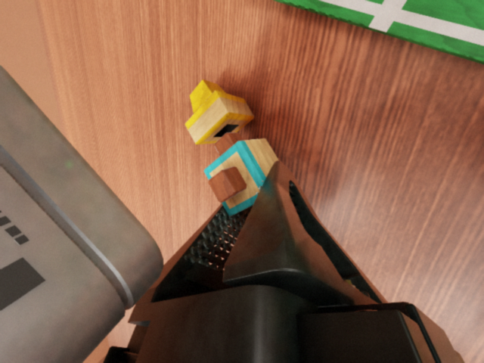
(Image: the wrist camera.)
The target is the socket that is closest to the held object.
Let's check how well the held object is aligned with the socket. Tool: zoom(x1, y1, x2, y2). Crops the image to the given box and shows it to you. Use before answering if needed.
zoom(170, 100, 270, 200)
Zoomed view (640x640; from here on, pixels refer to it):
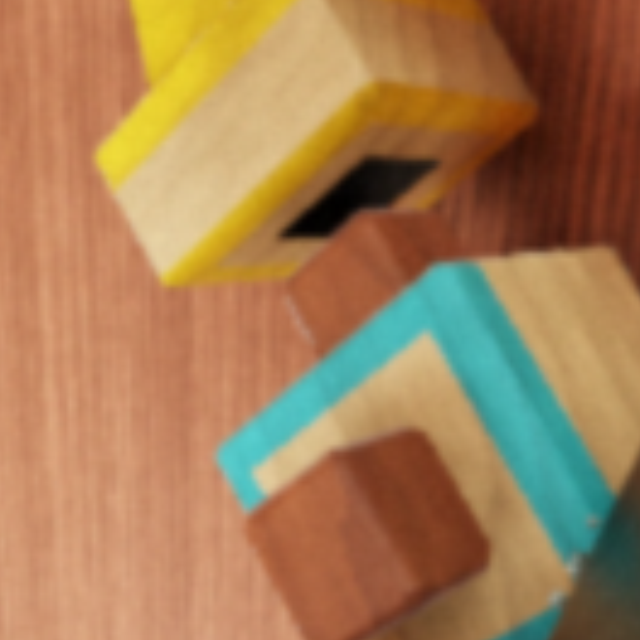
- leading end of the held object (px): [356, 242]
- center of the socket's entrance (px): [360, 200]
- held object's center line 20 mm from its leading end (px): [461, 422]
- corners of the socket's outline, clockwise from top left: [271, 241], [366, 155], [445, 160], [354, 237]
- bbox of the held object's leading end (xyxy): [267, 198, 442, 287]
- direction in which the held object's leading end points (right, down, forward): [-0.50, -0.86, 0.07]
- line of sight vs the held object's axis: 72°
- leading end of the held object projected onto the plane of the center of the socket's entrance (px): [327, 189]

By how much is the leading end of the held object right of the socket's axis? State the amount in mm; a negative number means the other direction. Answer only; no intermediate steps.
-2.3

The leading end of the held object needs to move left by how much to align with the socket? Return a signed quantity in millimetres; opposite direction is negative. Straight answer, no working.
-2.3

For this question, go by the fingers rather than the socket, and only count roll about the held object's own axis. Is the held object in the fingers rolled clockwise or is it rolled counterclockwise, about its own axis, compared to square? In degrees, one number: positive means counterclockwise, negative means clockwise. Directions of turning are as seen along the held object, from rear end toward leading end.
1

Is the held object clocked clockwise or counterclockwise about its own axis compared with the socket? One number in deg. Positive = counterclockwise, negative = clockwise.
2

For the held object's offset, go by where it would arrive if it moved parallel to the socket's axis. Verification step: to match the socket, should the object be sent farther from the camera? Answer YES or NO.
YES

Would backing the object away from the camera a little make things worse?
No

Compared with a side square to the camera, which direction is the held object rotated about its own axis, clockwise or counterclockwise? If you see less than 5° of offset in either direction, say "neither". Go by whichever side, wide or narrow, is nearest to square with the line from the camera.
counterclockwise
